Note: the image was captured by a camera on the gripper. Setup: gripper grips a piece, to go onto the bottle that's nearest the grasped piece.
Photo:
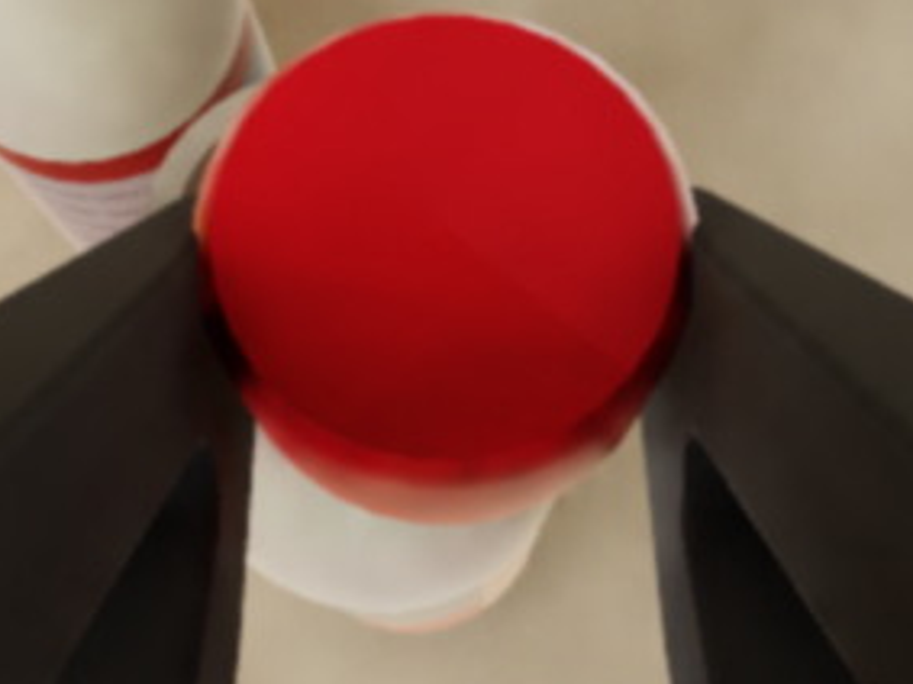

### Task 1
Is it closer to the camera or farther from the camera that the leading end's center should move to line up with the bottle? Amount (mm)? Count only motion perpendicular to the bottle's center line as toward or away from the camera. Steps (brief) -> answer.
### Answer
Leading end at [446, 307], bottle at [312, 227]
Gap along the axis ≈ 3.2 mm
Pushed straight on, it lands at [447, 321]
Its miss has a component of 123.0 px closer to the camera
Scale that way ≈ 15.59 px/mm
Offset = 123.0 / 15.59 = 7.9 mm
Final answer: farther, 7.9 mm
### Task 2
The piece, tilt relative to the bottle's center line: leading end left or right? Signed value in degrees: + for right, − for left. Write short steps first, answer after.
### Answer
Leading end at [446, 307]
10 mm back along its center line: [445, 254]
If it were straight, that would be at [442, 253]
The difference has a component of 2.9 px right
At about 19.79 px/mm, that's 2.9 / 19.79 = 0.1 mm
Its tail end leans asin(0.1 / 10) = 1° that way, so its leading end points left
Final answer: -1
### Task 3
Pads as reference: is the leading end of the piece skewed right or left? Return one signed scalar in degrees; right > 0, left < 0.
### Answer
0
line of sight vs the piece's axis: 15°
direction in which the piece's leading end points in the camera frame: [0.00, 0.29, 0.96]
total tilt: 1°
